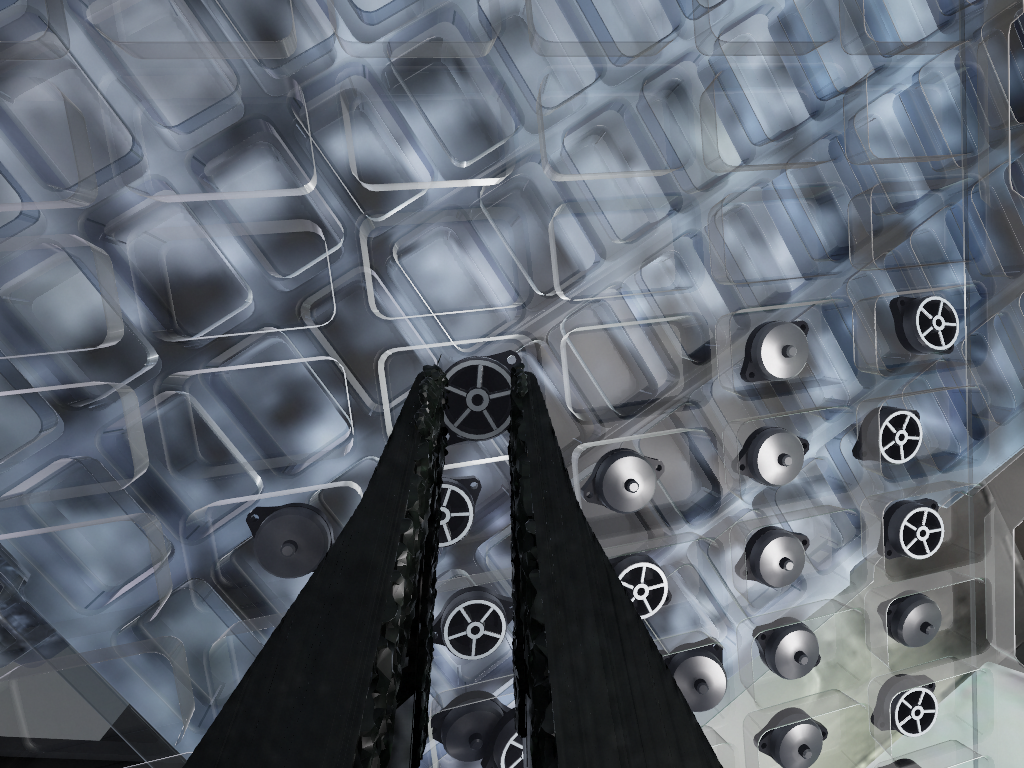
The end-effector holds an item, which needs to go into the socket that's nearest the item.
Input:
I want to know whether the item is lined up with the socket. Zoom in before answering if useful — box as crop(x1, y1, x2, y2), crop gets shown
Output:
crop(300, 200, 600, 500)
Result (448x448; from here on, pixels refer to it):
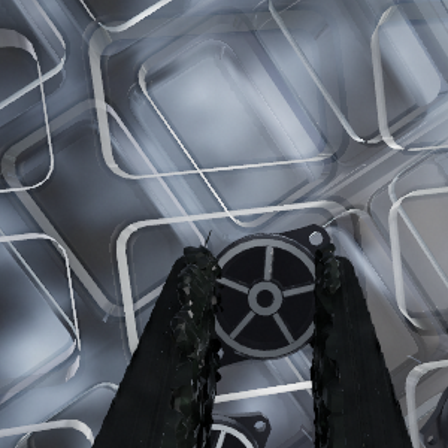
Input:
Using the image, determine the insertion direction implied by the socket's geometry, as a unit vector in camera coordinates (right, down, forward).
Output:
[-0.19, -0.08, 0.98]
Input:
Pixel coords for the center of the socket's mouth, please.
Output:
x=244, y=284
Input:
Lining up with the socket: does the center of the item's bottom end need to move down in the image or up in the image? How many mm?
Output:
0 mm
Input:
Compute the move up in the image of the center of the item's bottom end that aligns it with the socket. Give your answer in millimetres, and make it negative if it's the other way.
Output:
0
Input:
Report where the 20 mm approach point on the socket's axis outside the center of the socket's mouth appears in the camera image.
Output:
x=256, y=296
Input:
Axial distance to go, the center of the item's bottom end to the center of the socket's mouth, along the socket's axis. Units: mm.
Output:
Unclear when looking along the axis: roughly 11 to 25 mm. A look from the side would help.
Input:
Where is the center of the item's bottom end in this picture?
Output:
x=266, y=294
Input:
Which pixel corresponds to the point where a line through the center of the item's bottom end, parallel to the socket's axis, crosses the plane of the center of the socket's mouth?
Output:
x=256, y=285
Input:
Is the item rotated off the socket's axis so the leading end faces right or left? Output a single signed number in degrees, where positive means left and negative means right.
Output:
-9
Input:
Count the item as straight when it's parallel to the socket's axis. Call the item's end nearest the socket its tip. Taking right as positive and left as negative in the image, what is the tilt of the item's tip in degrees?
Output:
9°
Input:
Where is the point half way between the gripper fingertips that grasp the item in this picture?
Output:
x=265, y=268
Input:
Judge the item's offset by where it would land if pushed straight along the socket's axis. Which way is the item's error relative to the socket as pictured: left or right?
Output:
Right
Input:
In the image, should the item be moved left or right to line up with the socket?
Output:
Left
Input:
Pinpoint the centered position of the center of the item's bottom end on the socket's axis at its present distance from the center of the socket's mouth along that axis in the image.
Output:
x=253, y=293
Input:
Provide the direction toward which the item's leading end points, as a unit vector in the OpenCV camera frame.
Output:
[-0.03, -0.06, 1.00]
